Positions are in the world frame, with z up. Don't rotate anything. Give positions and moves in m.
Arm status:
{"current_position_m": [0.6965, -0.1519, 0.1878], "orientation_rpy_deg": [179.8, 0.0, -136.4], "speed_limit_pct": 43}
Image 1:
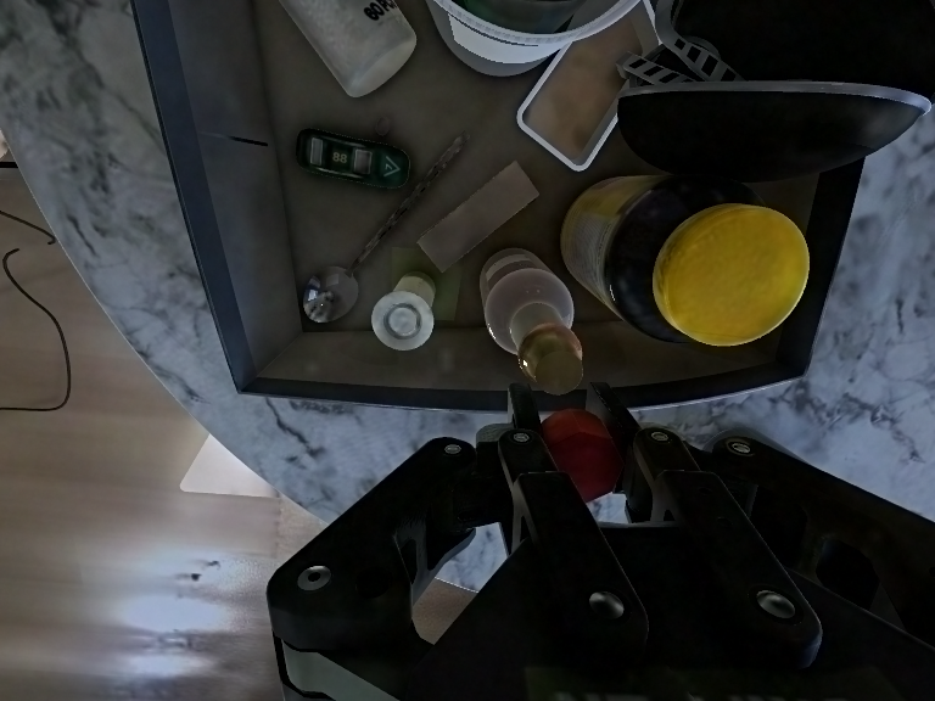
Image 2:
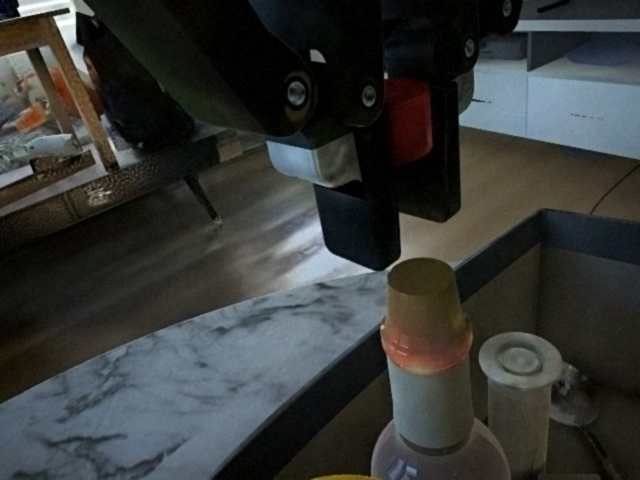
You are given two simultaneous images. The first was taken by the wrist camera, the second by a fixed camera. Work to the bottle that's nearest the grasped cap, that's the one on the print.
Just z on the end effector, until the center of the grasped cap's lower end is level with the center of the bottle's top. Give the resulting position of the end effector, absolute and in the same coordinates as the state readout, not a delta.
[0.6965, -0.1519, 0.1534]
